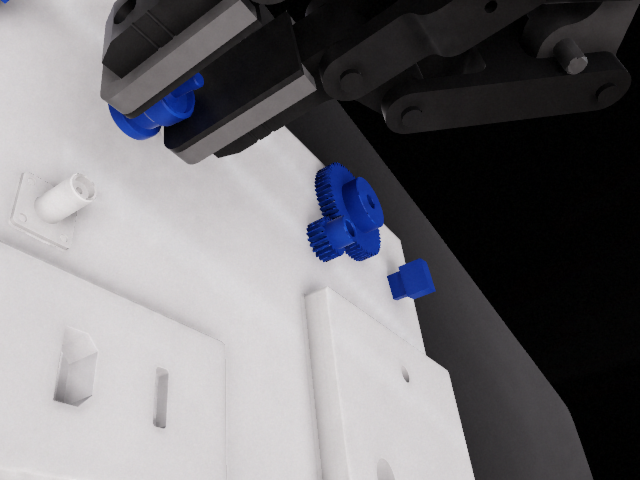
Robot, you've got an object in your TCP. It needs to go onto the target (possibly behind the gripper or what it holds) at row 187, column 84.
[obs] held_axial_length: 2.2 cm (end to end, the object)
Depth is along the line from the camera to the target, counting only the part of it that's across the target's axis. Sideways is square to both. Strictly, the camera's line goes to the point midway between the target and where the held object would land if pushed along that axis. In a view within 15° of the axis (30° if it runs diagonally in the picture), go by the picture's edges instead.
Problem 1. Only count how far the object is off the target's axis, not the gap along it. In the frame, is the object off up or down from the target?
up

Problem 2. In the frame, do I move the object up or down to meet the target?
down

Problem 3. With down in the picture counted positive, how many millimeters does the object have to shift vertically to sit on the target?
9.0 mm

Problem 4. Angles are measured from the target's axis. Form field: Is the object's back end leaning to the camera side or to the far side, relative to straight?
The back end leans 8° to the camera side.

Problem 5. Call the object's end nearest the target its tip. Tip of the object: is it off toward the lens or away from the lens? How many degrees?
Away from the lens, 8°

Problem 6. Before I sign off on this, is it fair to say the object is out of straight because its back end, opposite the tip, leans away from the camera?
No

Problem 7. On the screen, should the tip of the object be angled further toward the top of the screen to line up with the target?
No

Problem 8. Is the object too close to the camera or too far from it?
Too close
